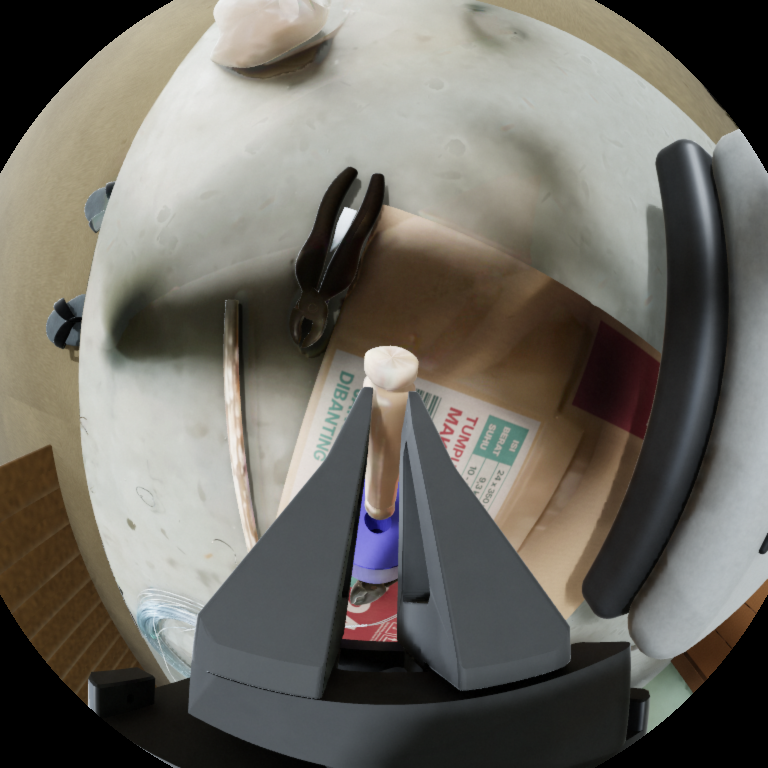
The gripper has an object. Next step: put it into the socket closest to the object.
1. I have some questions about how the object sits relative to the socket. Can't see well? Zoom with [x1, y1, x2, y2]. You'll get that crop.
[260, 400, 440, 580]
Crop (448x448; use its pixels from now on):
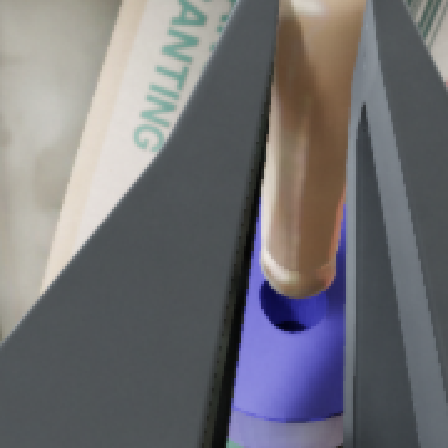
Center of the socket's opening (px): [293, 299]
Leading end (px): [297, 267]
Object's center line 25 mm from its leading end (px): [303, 190]
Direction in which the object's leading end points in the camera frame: [-0.05, 0.82, 0.57]
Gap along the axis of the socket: 32 mm
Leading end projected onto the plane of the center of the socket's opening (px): [294, 320]
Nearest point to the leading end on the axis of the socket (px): [296, 243]

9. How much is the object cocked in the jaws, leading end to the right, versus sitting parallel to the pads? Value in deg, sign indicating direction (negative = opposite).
2

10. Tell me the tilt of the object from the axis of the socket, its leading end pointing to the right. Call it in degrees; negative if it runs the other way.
-1

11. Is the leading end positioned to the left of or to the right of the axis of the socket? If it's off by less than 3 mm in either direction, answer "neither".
neither

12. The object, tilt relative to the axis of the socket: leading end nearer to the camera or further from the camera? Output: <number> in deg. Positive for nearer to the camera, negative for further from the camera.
9

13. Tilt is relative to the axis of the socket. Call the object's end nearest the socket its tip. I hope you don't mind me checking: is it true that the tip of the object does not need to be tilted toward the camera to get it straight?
Yes

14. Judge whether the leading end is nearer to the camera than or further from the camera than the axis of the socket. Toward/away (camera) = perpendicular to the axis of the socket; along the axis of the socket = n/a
Nearer

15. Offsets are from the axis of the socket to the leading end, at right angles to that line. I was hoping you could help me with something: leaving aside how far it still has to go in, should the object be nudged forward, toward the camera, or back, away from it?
back
